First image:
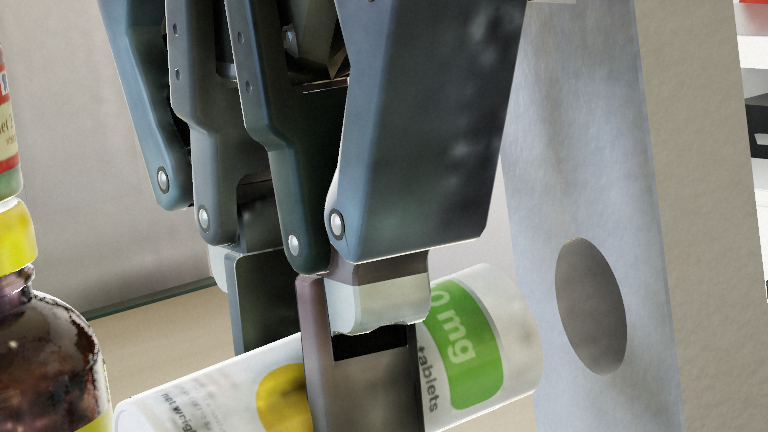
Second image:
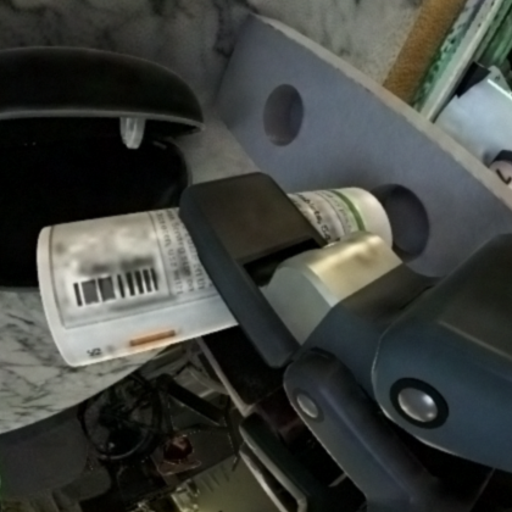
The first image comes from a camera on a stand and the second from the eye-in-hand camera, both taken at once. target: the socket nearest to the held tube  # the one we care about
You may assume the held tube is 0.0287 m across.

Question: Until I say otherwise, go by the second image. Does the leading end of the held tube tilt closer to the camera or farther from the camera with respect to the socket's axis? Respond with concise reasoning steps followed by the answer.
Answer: If it were straight, the held tube would be seen about 40° from end-on
It's seen about 47° from end-on
Its tail end leans 47 - 40 = 7° farther from the camera, so its leading end points closer to the camera
=> Closer
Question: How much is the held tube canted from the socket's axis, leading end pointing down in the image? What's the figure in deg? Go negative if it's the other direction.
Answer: +2
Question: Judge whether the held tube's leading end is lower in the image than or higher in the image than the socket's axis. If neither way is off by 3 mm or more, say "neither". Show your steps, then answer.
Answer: Leading end at [356, 234], socket at [391, 225]
Gap along the axis ≈ 20.3 mm
Pushed straight in, it lands at [391, 223]
Its miss has a component of 1.5 px up in the image
Scale that way ≈ 2.82 px/mm
Offset = 1.5 / 2.82 = 0.5 mm
=> neither
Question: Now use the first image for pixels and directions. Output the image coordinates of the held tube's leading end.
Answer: [503, 329]
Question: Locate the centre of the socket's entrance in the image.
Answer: [590, 306]
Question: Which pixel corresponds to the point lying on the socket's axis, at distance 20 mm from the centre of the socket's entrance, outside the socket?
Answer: [505, 327]
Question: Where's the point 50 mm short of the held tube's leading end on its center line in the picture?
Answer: [291, 413]
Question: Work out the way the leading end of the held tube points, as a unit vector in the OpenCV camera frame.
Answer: [0.85, -0.31, 0.44]
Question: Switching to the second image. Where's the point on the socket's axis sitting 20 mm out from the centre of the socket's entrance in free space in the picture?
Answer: [356, 235]
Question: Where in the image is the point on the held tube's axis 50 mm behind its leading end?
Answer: [193, 270]
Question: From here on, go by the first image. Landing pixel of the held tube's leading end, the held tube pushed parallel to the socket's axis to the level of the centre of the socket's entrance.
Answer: [589, 308]
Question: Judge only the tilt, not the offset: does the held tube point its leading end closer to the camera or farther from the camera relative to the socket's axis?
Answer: Farther
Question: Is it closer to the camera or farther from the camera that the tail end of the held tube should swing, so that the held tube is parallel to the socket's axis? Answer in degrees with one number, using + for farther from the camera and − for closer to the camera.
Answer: +3
